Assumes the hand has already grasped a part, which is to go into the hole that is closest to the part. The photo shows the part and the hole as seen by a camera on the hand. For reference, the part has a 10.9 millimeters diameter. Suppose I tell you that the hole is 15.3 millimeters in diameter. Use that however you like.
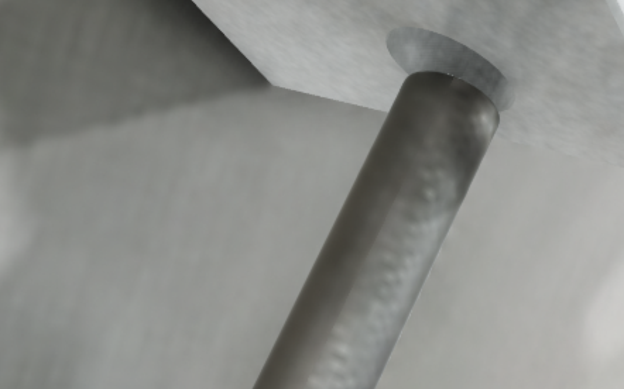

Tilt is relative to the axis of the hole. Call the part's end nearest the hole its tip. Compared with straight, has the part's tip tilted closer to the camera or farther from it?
Farther from the camera.

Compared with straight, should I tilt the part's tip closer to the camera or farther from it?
Closer to the camera.

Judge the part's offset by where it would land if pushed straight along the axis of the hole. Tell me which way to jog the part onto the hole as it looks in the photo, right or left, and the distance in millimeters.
Left, 1.8 millimeters

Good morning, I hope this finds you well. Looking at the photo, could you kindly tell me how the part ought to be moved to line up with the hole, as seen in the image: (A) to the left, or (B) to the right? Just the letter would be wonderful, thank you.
A

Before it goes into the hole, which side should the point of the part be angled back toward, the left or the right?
It should be angled back toward the right.

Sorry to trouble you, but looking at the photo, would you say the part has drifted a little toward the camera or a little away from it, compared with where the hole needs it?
toward

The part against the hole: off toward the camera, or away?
toward the camera

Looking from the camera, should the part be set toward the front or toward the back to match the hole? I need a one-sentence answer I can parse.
It should be set toward the back.
